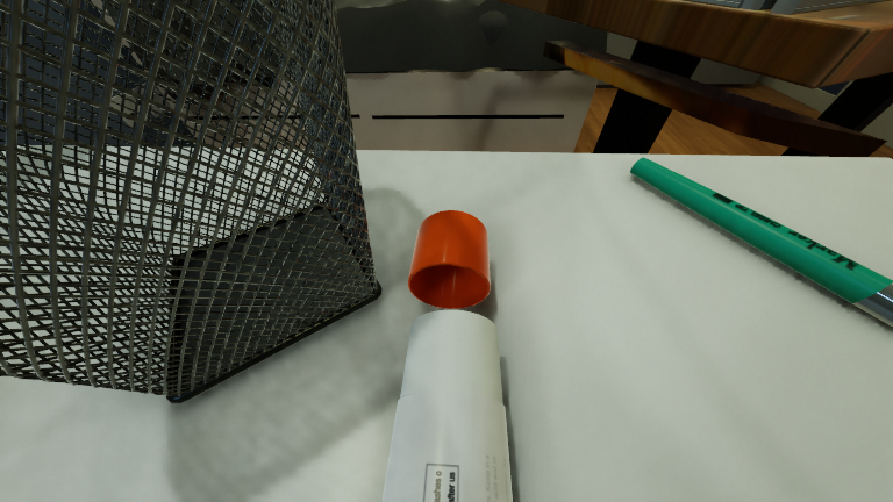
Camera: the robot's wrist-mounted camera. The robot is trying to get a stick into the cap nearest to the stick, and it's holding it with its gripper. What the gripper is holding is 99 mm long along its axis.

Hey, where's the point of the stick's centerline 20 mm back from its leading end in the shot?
(450, 410)
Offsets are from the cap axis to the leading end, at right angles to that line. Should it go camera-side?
No.
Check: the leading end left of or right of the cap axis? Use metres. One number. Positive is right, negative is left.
0.0025
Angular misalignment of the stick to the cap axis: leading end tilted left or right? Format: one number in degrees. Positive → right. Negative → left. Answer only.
-1
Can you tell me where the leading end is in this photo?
(453, 331)
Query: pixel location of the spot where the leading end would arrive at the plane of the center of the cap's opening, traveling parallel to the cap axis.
(456, 286)
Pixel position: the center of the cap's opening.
(448, 288)
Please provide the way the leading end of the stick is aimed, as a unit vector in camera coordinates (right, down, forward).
[0.06, -0.74, 0.67]
